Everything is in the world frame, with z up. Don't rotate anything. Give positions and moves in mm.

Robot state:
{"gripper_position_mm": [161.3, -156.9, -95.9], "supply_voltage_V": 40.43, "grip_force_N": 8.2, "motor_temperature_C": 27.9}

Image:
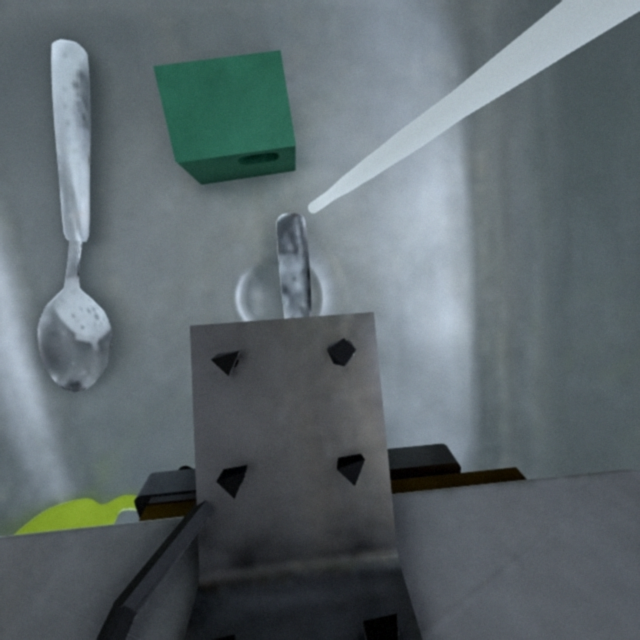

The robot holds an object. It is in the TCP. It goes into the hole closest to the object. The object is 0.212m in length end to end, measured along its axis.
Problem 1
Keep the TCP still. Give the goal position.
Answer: [161.3, -156.9, -95.9]
